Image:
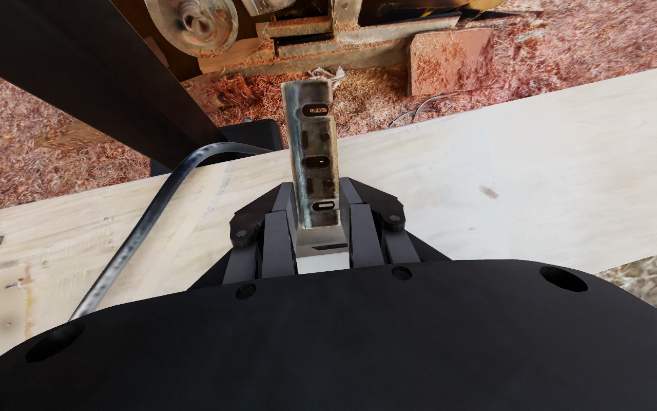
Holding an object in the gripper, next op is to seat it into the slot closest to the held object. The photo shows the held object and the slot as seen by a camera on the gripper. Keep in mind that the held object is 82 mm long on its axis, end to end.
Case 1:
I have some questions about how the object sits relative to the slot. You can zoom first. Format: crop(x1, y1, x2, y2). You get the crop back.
crop(170, 30, 430, 290)
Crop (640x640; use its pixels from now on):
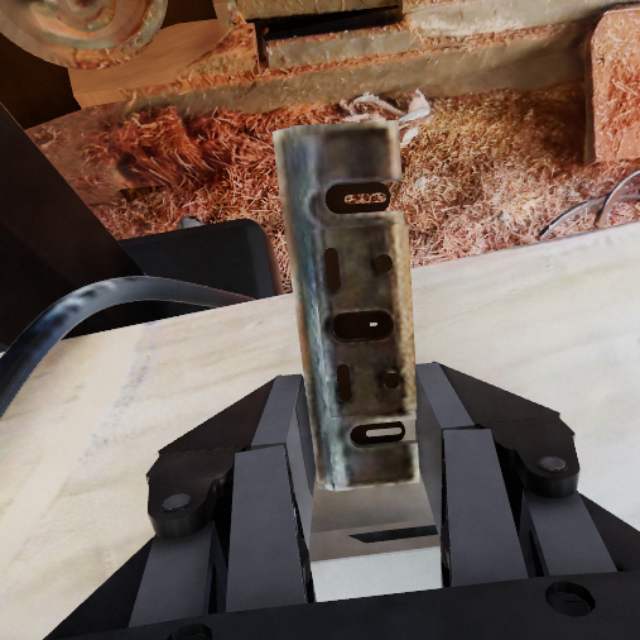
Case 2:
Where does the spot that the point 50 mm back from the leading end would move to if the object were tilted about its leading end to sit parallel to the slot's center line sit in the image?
(348, 285)
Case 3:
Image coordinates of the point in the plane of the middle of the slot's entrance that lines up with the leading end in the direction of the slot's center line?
(374, 540)
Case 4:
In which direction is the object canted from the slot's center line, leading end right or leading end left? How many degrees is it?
Left, 0.6 deg
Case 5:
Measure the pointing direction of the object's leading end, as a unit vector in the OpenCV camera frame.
[0.07, 0.95, 0.31]
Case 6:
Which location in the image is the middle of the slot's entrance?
(400, 533)
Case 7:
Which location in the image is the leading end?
(369, 485)
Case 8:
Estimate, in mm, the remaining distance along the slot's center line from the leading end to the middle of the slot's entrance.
17 mm
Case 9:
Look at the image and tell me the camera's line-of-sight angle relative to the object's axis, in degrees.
65.7 deg
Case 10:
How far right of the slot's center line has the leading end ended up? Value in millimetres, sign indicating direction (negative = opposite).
-7
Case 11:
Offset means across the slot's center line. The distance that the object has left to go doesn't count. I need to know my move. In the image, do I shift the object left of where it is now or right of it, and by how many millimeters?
Right of it, 7 mm
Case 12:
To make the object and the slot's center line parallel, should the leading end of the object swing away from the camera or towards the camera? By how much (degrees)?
Away, 1.4 deg
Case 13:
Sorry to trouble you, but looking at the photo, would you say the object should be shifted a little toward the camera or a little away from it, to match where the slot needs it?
away
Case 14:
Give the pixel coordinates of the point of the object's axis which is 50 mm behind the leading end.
(350, 284)
